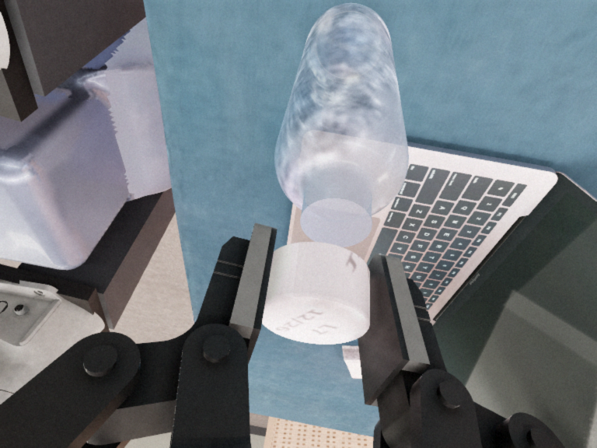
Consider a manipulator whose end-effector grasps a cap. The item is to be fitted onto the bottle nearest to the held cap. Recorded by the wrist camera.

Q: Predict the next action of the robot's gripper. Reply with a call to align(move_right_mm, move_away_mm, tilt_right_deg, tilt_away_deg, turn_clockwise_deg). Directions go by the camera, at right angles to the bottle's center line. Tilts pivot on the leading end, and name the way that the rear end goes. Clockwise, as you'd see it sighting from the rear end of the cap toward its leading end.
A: align(4.5, 3.8, -1, -4, 0)
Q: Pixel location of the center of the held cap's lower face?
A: (317, 271)
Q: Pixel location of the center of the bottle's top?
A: (335, 224)
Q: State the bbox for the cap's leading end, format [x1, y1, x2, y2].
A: [266, 241, 369, 296]
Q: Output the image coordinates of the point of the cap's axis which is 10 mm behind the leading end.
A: (314, 301)
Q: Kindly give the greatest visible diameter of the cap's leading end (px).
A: 104
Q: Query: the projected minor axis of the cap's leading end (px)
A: 54
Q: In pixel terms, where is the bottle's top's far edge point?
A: (332, 247)
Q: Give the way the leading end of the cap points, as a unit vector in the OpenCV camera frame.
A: [0.12, -0.78, 0.62]
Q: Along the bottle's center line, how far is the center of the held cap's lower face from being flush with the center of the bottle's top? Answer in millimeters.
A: 24 mm
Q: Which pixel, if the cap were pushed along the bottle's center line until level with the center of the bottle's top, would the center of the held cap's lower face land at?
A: (323, 215)
